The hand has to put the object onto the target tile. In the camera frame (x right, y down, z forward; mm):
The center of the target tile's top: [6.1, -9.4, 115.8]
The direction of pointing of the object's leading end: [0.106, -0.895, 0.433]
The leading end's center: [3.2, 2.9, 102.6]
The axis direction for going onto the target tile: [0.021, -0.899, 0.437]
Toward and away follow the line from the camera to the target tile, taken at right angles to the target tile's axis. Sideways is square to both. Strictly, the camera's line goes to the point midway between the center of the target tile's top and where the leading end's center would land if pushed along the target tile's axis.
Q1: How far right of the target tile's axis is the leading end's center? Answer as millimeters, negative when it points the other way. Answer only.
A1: -2.3

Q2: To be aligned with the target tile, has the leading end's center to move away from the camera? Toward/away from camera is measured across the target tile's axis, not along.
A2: Yes

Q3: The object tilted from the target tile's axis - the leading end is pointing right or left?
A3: Right
